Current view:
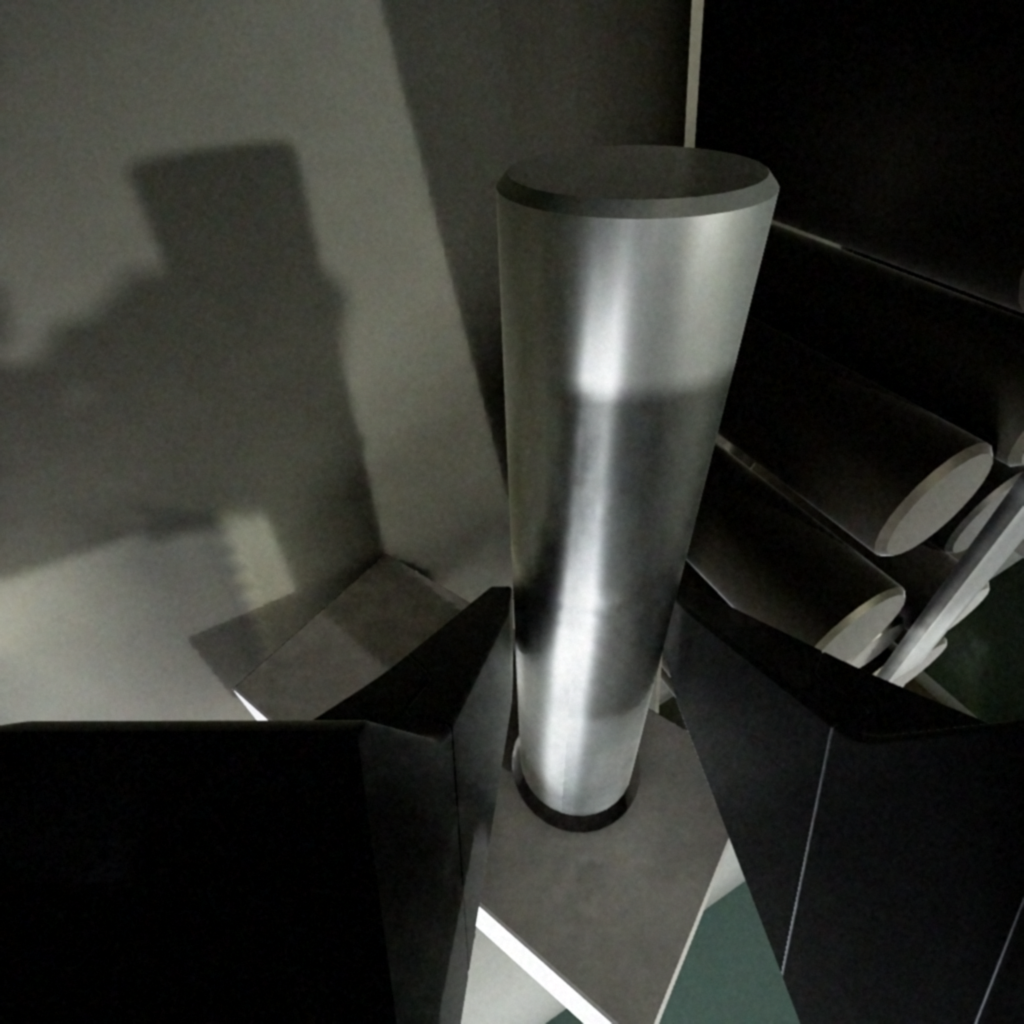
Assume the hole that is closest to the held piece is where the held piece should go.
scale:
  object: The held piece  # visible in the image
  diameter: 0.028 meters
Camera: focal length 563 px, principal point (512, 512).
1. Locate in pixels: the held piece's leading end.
(575, 758)
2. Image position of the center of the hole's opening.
(575, 762)
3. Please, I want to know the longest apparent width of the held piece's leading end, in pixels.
114 px
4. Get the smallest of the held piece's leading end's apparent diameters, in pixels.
106 px
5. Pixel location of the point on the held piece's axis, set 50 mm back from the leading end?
(587, 641)
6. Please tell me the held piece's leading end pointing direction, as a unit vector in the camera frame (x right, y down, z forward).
[0.03, 0.75, 0.66]
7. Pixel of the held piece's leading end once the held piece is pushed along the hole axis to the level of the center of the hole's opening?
(575, 761)
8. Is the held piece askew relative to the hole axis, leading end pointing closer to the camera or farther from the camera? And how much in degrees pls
closer, 3°
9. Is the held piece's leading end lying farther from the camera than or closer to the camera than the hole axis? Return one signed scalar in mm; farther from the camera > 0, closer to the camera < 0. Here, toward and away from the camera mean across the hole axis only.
0.3
